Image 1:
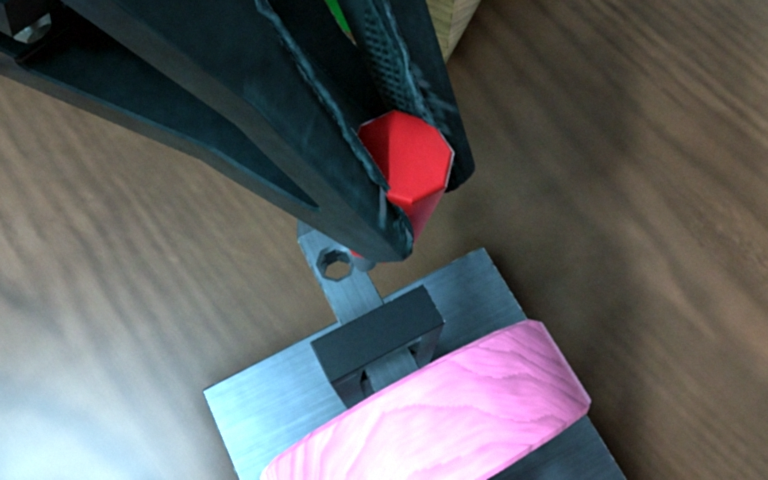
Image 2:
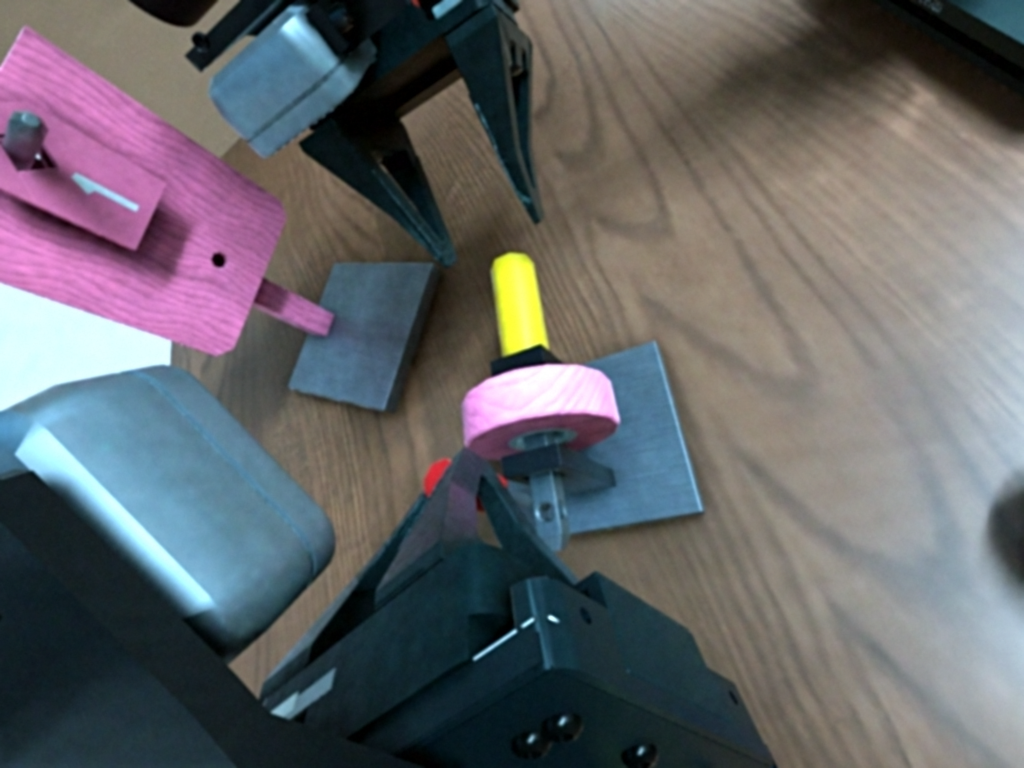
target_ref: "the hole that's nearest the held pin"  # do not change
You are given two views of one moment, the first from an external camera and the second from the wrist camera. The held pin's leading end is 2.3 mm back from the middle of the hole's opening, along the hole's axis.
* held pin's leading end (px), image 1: [362, 267]
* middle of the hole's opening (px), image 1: [336, 262]
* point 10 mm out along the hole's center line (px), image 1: [332, 248]
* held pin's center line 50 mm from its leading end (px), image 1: [396, 173]
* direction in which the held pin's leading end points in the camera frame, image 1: [-0.14, 0.34, 0.93]
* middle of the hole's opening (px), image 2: [545, 511]
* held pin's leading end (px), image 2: [531, 502]
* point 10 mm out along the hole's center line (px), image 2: [535, 510]
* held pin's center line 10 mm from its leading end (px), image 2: [518, 499]
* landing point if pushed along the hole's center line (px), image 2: [534, 502]
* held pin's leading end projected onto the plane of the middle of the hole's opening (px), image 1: [362, 270]
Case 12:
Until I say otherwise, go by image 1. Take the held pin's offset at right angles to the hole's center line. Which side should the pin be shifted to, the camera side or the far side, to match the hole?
The far side, 3 mm.
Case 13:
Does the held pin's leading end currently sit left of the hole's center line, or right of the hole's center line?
right
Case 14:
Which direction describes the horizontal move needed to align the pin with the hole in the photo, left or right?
Left
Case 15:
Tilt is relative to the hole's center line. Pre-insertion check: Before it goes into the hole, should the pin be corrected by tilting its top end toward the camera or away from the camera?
Its top end should be tilted 2° away from the camera.
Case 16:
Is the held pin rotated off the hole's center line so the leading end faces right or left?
left
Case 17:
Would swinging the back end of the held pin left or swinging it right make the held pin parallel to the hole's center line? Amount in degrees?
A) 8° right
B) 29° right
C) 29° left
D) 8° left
D
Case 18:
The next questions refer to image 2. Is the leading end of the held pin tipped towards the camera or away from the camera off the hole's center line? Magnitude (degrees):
towards, 8°
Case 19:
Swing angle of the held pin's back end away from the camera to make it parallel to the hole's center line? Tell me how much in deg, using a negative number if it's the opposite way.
-8
